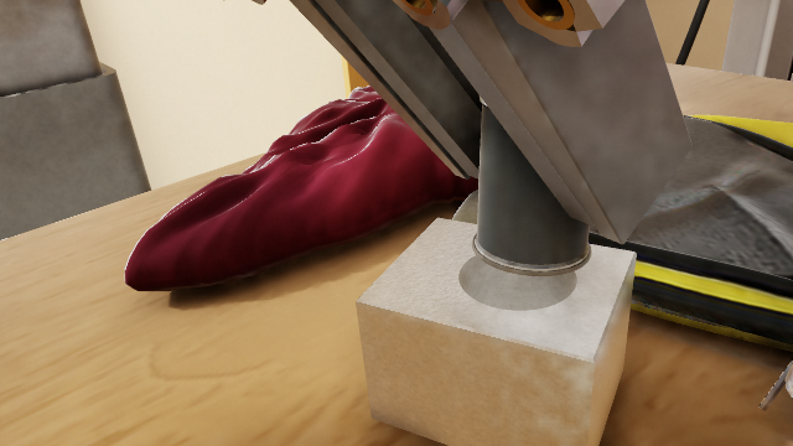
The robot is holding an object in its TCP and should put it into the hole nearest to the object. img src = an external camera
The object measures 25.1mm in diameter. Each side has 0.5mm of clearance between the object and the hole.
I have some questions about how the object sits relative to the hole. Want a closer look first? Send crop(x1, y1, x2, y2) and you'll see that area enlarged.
crop(400, 120, 690, 410)
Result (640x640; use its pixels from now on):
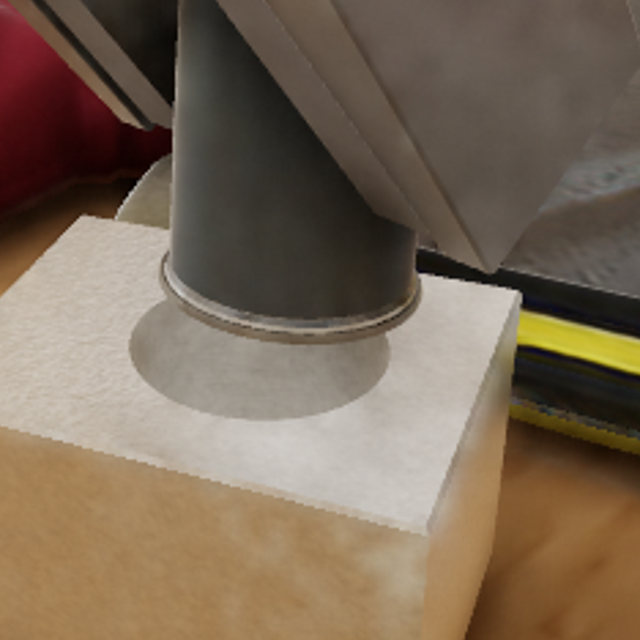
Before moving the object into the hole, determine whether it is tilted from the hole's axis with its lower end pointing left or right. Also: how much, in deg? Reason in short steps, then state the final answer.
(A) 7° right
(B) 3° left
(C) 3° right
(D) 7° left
Lower end at (287, 280)
10 mm back along its center line: (295, 186)
If it were straight, that would be at (290, 188)
The difference has a component of 5.6 px right
At about 10.89 px/mm, that's 5.6 / 10.89 = 0.5 mm
Its top leans asin(0.5 / 10) = 3° that way, so its lower end points left
Final answer: B
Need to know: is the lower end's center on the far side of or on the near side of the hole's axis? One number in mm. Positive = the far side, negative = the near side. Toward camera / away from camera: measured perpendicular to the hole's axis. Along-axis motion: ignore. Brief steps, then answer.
Lower end at (287, 280), hole at (257, 344)
Gap along the axis ≈ 9.2 mm
Pushed straight in, it lands at (286, 359)
Its miss has a component of 14.2 px to the near side
Scale that way ≈ 5.43 px/mm
Offset = 14.2 / 5.43 = 2.6 mm
Final answer: -2.6
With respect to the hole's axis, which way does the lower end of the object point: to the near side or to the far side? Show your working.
Lower end at (287, 280)
10 mm back along its center line: (295, 186)
If it were straight, that would be at (290, 188)
The difference has a component of 2.8 px to the far side
At about 4.76 px/mm, that's 2.8 / 4.76 = 0.6 mm
Its top leans asin(0.6 / 10) = 3° that way, so its lower end points to the near side
Final answer: near side
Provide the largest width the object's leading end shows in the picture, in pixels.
266 px
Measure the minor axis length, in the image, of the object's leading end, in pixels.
118 px
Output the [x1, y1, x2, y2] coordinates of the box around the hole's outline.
[129, 279, 390, 420]
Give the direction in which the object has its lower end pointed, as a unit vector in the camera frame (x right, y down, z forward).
[0.02, 0.91, 0.42]
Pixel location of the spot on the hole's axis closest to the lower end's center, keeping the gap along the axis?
(258, 266)
